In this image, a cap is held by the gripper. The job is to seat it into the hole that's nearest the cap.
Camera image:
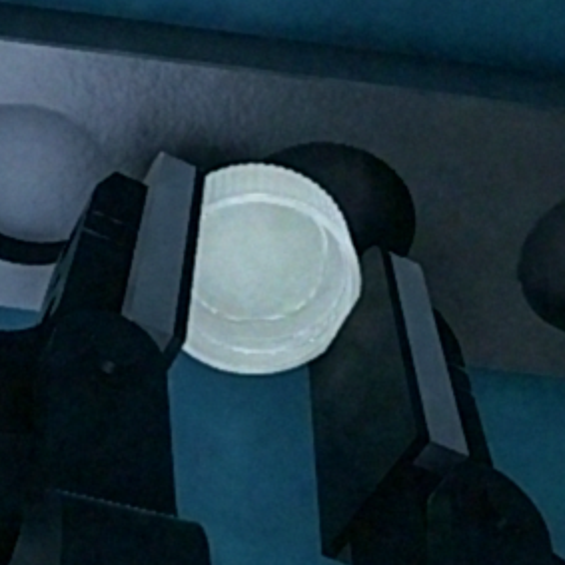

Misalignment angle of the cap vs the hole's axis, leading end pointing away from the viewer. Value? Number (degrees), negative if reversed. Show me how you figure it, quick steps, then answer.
Leading end at (253, 246)
10 mm back along its center line: (255, 284)
If it were straight, that would be at (252, 287)
The difference has a component of 3.7 px toward the viewer
At about 5.73 px/mm, that's 3.7 / 5.73 = 0.6 mm
Its rear end leans asin(0.6 / 10) = 3° that way, so its leading end points away from the viewer
Answer: 3
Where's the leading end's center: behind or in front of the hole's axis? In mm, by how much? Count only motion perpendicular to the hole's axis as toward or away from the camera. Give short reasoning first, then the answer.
Leading end at (253, 246), hole at (320, 225)
Gap along the axis ≈ 6.4 mm
Pushed straight in, it lands at (253, 223)
Its miss has a component of 4.3 px toward the viewer
Scale that way ≈ 5.32 px/mm
Offset = 4.3 / 5.32 = 0.8 mm
Answer: in front, 0.8 mm
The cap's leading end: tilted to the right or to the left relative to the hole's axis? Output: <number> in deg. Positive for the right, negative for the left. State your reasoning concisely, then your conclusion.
Leading end at (253, 246)
10 mm back along its center line: (255, 284)
If it were straight, that would be at (252, 287)
The difference has a component of 3.1 px to the right
At about 6.98 px/mm, that's 3.1 / 6.98 = 0.4 mm
Its rear end leans asin(0.4 / 10) = 2° that way, so its leading end points to the left
Answer: -2
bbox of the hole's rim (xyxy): [225, 142, 415, 302]
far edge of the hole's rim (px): (322, 302)
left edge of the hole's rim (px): (225, 228)
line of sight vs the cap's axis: 31°
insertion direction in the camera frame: [0.05, -0.39, 0.92]
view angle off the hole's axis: 34°
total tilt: 4°
